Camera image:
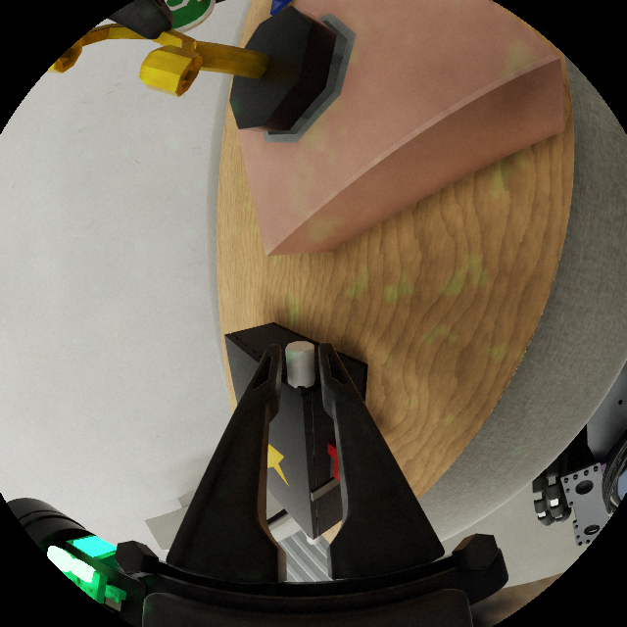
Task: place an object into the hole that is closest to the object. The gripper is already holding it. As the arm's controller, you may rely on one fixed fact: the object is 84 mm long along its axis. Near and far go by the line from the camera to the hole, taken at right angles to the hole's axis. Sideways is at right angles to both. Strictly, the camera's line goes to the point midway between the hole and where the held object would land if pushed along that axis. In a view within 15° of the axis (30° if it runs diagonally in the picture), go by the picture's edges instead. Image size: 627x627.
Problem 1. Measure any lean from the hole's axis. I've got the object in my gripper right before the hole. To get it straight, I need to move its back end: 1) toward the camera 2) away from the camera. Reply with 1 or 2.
2
